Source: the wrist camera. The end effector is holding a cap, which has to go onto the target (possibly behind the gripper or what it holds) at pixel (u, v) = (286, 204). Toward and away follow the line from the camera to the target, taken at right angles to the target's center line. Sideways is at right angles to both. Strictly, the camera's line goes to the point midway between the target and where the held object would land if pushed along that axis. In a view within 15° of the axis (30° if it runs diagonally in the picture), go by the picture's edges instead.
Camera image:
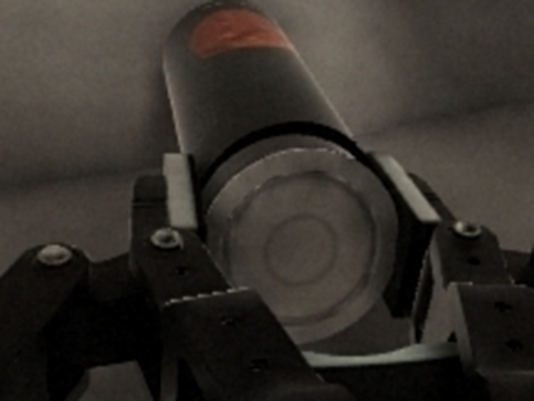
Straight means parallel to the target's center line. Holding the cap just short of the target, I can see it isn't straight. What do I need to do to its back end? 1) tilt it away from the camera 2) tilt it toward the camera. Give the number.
1

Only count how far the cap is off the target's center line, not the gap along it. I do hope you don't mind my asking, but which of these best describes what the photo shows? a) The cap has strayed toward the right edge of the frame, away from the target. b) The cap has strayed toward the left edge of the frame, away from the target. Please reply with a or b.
b

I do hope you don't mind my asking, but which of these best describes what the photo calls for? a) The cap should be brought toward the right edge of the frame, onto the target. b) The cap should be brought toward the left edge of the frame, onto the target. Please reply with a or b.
a

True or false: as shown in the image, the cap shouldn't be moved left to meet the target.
True
